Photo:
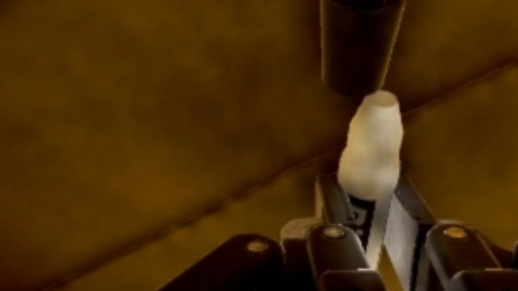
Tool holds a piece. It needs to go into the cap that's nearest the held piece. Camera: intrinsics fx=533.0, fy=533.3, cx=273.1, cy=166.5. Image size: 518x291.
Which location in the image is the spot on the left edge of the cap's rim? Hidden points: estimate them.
(323, 76)

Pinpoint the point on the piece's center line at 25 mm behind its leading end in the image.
(368, 170)

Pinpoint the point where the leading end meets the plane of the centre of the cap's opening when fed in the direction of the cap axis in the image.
(384, 81)

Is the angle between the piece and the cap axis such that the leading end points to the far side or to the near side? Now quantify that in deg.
0°

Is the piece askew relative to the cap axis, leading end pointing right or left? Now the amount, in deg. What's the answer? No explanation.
0°

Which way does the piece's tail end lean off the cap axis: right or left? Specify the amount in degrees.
0°

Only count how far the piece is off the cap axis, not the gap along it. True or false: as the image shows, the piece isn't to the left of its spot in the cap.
True

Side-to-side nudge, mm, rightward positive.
-8 mm
